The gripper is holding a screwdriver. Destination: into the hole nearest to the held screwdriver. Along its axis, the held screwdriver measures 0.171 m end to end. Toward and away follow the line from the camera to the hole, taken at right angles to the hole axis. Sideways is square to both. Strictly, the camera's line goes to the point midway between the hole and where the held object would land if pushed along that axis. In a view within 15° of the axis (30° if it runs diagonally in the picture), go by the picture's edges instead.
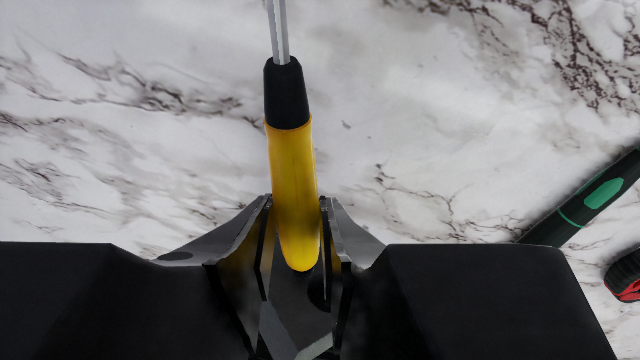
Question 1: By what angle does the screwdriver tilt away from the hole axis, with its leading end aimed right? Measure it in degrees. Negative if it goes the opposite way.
14
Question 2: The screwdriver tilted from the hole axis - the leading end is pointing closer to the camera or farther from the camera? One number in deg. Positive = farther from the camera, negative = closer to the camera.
9
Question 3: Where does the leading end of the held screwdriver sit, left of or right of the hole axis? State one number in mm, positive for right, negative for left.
-17
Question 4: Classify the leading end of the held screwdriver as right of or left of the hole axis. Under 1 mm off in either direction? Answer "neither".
left
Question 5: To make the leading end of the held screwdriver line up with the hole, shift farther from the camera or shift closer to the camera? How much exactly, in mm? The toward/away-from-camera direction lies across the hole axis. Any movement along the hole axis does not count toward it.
2 mm closer
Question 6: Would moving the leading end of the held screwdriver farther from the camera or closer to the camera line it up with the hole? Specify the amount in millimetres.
2 mm closer
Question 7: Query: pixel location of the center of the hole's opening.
(327, 291)
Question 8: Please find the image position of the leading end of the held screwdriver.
(303, 272)
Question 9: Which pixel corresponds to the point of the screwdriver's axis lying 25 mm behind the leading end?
(300, 247)
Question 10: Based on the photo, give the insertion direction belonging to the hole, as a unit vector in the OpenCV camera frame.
[-0.27, 0.72, 0.65]
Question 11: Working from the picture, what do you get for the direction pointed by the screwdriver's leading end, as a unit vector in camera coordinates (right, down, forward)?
[0.02, 0.71, 0.70]
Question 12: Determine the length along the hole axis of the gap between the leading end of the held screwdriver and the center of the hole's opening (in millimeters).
3
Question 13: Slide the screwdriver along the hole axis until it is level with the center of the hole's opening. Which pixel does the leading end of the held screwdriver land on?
(302, 275)
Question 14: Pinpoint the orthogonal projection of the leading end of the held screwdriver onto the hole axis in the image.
(329, 289)
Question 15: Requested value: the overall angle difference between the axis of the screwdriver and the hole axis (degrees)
17
